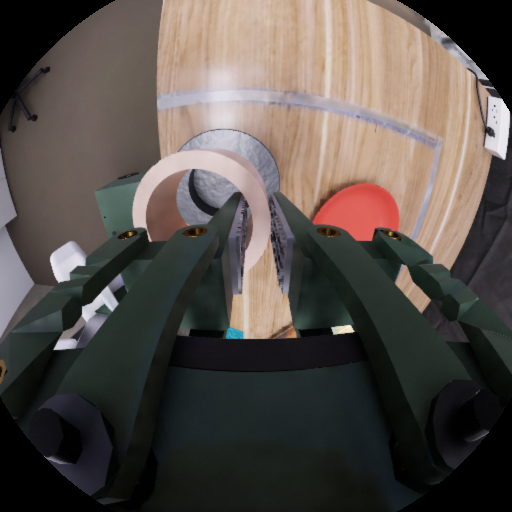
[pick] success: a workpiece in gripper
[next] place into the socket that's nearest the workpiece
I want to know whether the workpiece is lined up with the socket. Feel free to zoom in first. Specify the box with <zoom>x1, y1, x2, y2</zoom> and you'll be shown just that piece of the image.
<zoom>110, 90, 310, 290</zoom>
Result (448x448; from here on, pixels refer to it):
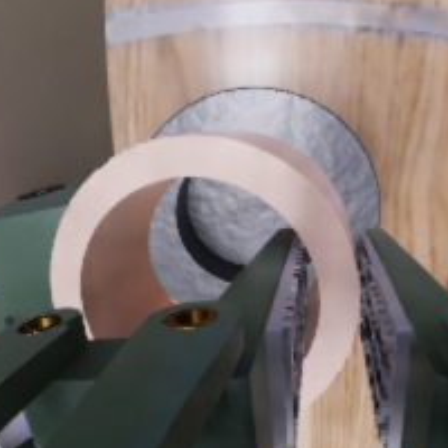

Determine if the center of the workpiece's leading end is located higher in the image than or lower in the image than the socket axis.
Higher

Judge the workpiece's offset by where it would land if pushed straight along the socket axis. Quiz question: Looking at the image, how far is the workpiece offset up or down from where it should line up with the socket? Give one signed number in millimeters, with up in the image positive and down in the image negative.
+13 mm

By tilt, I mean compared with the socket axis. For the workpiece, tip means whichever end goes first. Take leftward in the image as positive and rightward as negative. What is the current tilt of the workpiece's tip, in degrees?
-4°

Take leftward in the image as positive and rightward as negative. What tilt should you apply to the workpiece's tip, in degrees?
4°

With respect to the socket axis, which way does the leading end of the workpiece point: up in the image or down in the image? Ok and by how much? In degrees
5° down
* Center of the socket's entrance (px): (252, 215)
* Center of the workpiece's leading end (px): (232, 248)
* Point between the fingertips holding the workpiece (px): (331, 273)
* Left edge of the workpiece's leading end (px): (125, 255)
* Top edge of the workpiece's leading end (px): (225, 130)
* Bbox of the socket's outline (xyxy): [175, 138, 330, 286]
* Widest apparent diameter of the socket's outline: 156 px
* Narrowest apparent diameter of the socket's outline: 147 px
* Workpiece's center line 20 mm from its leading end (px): (219, 266)

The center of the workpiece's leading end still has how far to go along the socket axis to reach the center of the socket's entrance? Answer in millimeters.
Can't tell exactly from this far: roughly 67 to 92 mm. A closer look would settle it.
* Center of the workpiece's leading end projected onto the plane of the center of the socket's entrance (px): (252, 192)
